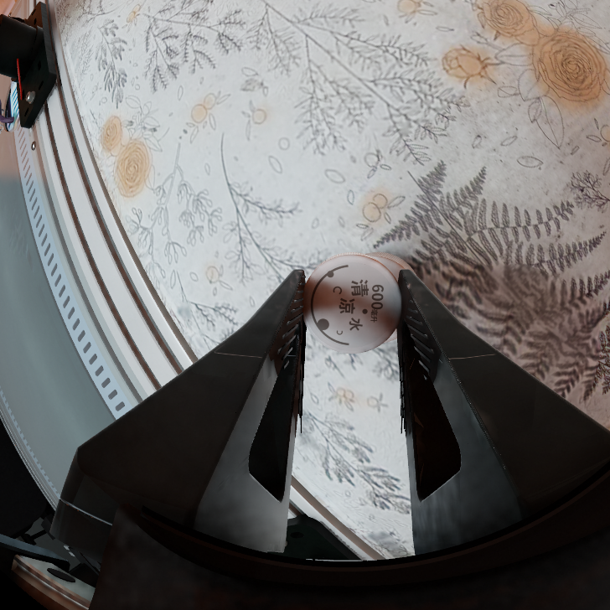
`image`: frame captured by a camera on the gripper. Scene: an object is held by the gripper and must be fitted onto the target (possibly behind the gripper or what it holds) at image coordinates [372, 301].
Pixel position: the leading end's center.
[351, 298]

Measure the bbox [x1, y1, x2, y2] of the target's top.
[328, 256, 418, 344]

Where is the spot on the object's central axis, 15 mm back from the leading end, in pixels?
[352, 305]

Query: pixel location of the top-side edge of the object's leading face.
[351, 252]

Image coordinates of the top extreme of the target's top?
[373, 256]

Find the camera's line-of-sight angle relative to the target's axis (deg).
16°

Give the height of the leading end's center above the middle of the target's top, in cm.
3.39 cm

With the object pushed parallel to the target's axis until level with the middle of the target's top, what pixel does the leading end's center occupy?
[370, 281]

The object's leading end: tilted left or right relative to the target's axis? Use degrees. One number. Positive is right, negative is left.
-14

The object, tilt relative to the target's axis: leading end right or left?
left

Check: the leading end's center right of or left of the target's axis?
left

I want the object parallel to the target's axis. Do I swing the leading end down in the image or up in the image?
up

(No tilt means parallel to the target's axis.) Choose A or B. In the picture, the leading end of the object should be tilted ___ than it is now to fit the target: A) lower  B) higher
B

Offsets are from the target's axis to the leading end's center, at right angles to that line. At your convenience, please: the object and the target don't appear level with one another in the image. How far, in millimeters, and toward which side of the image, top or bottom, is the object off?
Toward the top, 8.8 mm
